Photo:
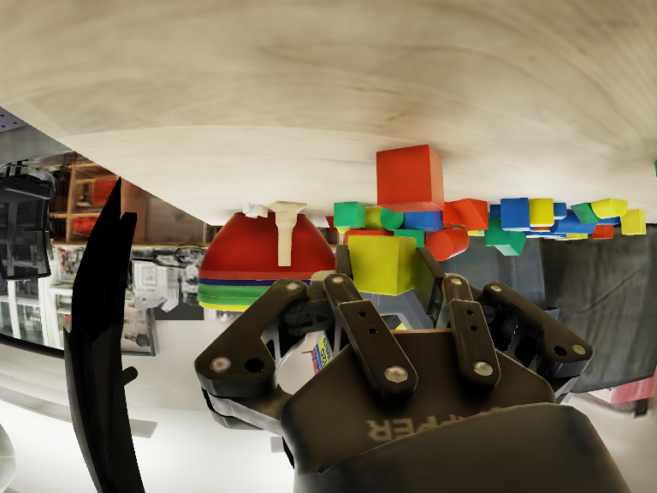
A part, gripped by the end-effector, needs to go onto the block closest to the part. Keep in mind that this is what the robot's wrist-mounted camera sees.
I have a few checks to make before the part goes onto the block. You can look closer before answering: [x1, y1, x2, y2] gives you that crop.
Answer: [300, 160, 480, 340]
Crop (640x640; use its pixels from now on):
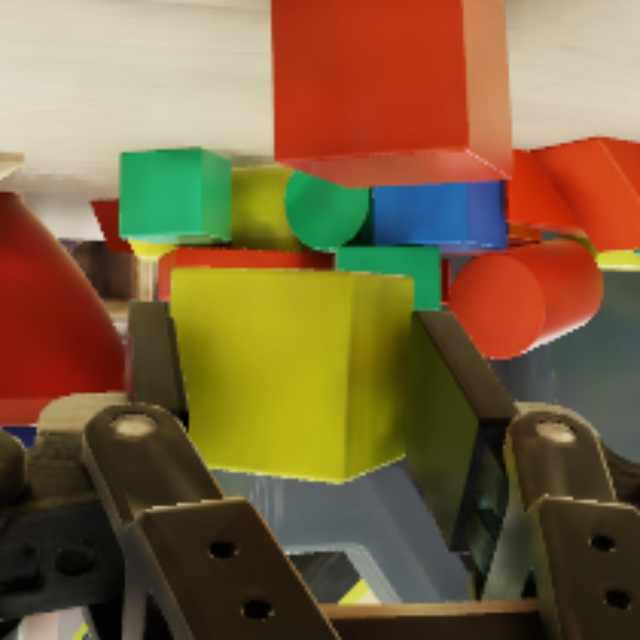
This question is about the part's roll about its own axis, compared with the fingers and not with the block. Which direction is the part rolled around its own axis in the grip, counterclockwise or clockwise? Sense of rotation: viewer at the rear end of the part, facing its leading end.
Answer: Counterclockwise
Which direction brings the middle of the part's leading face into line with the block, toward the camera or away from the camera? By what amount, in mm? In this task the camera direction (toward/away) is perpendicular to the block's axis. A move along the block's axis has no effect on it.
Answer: Can't tell exactly from this view: somewhere between 8.0 mm toward and 5.0 mm away. I'd look again from closer, or from another side.
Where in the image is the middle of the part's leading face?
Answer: (298, 271)
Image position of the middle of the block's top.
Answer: (400, 172)
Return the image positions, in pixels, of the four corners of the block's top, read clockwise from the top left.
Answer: (270, 164), (469, 150), (515, 180), (345, 189)
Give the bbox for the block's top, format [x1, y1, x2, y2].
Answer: [270, 150, 515, 189]
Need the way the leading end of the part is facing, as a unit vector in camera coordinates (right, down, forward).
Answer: [0.03, -1.00, -0.02]
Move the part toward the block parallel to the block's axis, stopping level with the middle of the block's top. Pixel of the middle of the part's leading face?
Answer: (298, 175)
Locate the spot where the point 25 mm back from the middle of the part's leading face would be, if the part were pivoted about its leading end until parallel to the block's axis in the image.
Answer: (297, 434)
